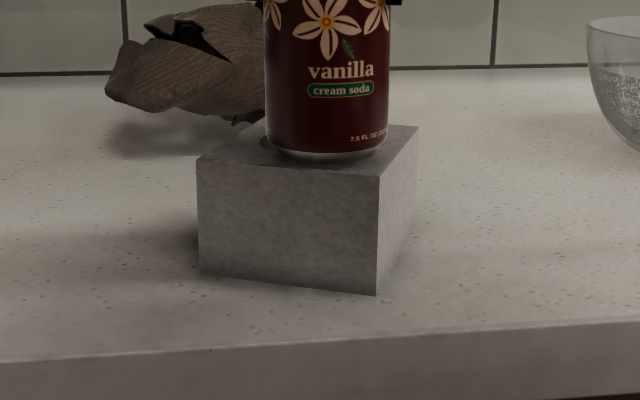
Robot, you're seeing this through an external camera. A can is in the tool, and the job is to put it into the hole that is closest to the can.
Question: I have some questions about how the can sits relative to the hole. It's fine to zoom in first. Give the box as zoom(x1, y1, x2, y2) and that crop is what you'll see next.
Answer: zoom(180, 0, 480, 300)
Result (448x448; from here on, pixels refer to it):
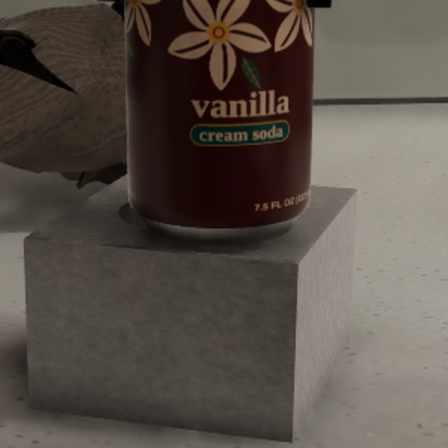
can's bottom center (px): (219, 225)
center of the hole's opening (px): (205, 212)
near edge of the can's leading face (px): (219, 246)
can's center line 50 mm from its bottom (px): (220, 67)
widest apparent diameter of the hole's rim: 174 px
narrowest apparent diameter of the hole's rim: 44 px
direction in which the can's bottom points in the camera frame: [0.00, 0.95, 0.32]
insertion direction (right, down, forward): [-0.01, 0.95, 0.31]
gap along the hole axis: 1 mm
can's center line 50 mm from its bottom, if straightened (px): (221, 66)
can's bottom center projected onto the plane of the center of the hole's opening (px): (219, 229)
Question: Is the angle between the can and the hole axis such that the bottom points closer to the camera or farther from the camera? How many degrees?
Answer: farther, 1°
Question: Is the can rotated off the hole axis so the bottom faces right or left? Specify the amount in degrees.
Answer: 0°
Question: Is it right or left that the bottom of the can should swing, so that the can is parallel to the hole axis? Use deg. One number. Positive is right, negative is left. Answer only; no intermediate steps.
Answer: 0
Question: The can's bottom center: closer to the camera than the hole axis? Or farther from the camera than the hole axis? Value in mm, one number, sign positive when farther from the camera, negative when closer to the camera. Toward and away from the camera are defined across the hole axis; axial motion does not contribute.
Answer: -22
